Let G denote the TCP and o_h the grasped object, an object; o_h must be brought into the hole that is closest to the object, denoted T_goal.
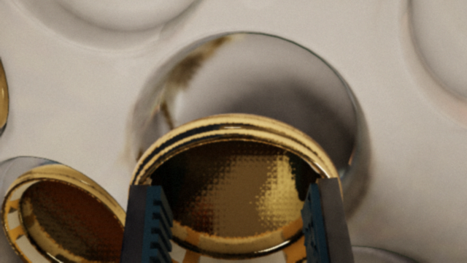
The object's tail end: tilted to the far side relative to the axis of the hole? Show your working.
Leading end at (235, 194)
10 mm back along its center line: (235, 216)
If it were straight, that would be at (228, 212)
The difference has a component of 2.3 px to the far side
At about 2.56 px/mm, that's 2.3 / 2.56 = 0.9 mm
Its tail end leans asin(0.9 / 10) = 5° that way, so its leading end points to the near side
So: yes
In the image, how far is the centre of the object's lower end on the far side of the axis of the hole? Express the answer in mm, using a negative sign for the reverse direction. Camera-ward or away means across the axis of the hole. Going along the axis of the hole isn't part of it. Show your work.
Leading end at (235, 194), hole at (245, 153)
Gap along the axis ≈ 12.3 mm
Pushed straight in, it lands at (242, 174)
Its miss has a component of 20.2 px to the far side
Scale that way ≈ 2.43 px/mm
Offset = 20.2 / 2.43 = 8.3 mm
So: 8.3
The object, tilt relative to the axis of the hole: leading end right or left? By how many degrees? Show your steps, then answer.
Leading end at (235, 194)
10 mm back along its center line: (235, 216)
If it were straight, that would be at (228, 212)
The difference has a component of 8.5 px right
At about 3.25 px/mm, that's 8.5 / 3.25 = 2.6 mm
Its tail end leans asin(2.6 / 10) = 15° that way, so its leading end points left
So: left, 15°
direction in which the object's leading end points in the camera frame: [-0.01, -0.59, 0.81]
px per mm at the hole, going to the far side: 2.5
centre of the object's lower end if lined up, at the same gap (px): (238, 172)
